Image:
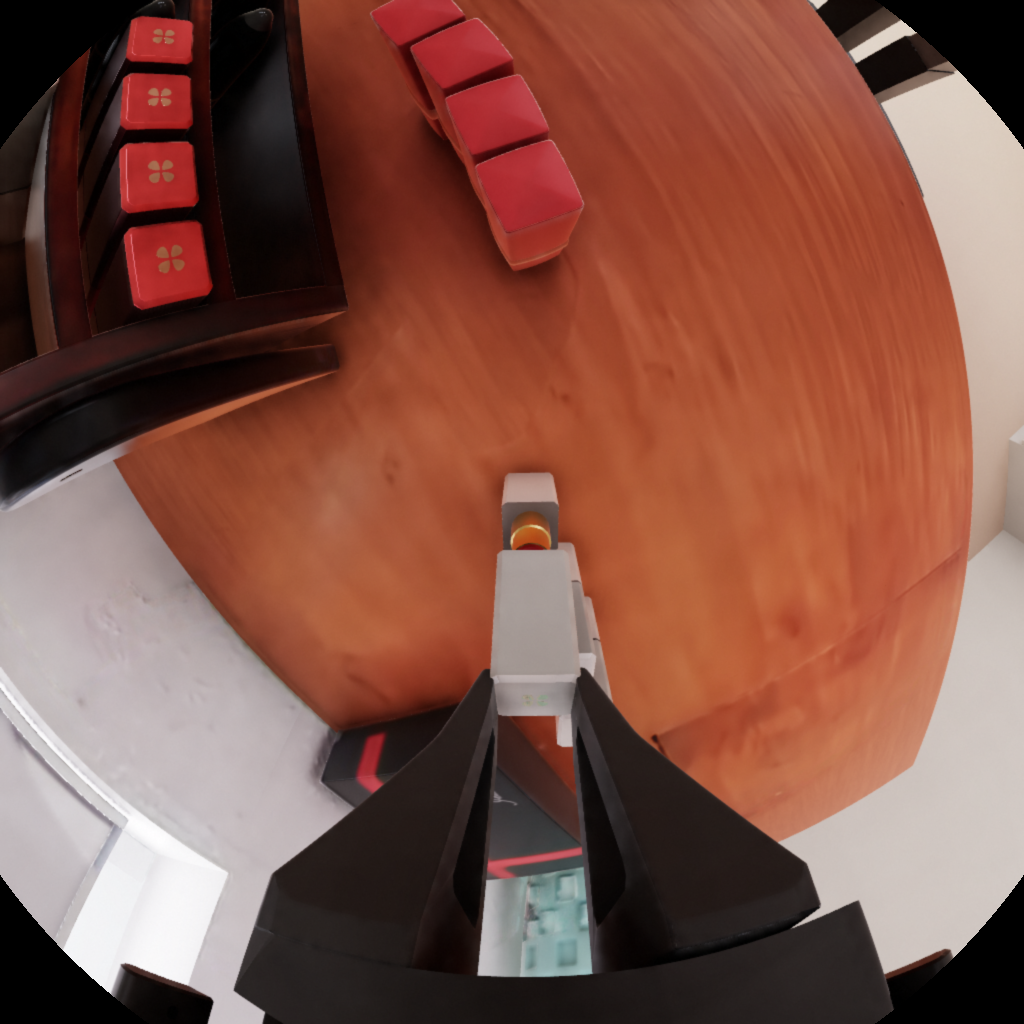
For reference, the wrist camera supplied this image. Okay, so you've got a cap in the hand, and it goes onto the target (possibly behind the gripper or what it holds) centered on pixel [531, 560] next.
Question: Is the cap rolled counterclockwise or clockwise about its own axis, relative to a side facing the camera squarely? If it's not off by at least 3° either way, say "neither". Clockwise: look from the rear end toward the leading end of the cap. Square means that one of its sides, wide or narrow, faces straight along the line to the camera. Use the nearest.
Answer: neither
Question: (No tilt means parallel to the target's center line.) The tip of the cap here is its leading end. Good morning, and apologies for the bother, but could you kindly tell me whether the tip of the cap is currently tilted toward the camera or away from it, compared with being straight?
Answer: Toward
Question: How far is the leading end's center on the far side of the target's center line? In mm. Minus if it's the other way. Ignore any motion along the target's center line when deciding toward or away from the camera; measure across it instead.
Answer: 0.0
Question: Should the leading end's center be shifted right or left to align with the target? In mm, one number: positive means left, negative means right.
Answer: 0.2
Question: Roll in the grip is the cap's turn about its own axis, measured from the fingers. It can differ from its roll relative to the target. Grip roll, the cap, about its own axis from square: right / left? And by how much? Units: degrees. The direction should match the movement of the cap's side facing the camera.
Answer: Right, 1°
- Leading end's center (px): (532, 574)
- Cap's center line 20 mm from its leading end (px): (533, 625)
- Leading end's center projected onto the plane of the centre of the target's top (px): (532, 560)
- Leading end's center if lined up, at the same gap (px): (531, 574)
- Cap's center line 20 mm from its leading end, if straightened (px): (533, 613)
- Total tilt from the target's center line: 14°
